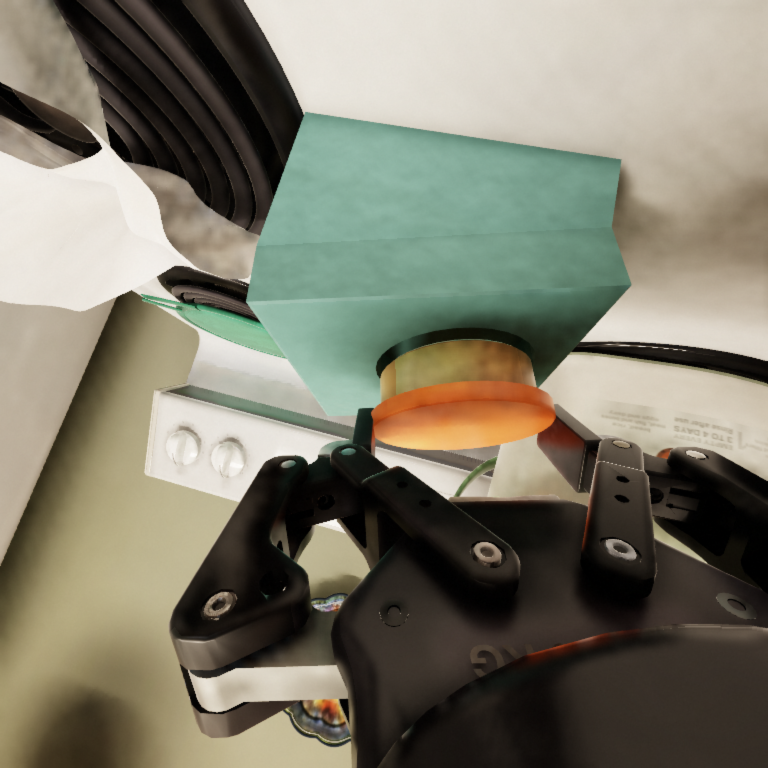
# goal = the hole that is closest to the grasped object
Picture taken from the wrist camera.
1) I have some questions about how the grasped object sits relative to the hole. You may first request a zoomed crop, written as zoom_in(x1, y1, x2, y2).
zoom_in(350, 260, 610, 520)
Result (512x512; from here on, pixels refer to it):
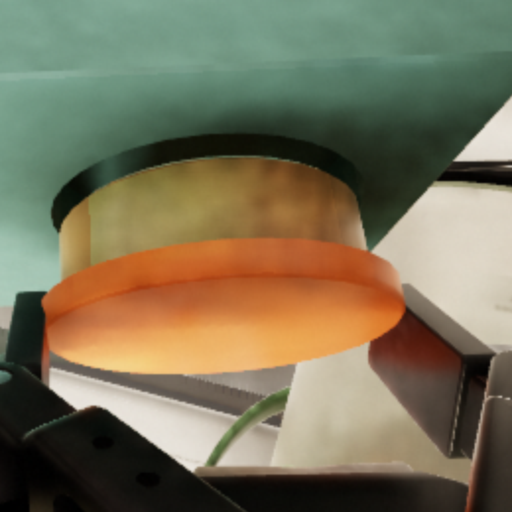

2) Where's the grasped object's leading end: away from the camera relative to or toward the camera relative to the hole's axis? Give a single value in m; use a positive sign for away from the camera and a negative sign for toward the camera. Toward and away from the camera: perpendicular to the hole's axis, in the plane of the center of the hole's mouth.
0.0037

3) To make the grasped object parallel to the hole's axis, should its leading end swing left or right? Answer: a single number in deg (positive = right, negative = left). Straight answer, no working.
1

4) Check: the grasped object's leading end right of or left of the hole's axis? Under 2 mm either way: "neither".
neither
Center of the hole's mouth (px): (201, 214)
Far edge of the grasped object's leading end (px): (207, 273)
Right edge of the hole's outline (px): (362, 199)
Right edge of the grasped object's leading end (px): (352, 209)
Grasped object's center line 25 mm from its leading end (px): (213, 326)
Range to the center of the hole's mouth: 16.3 cm
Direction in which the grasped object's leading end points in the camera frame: [-0.02, -0.92, 0.39]
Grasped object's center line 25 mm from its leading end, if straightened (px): (211, 326)
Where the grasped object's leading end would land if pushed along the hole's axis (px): (202, 221)
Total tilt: 1 deg
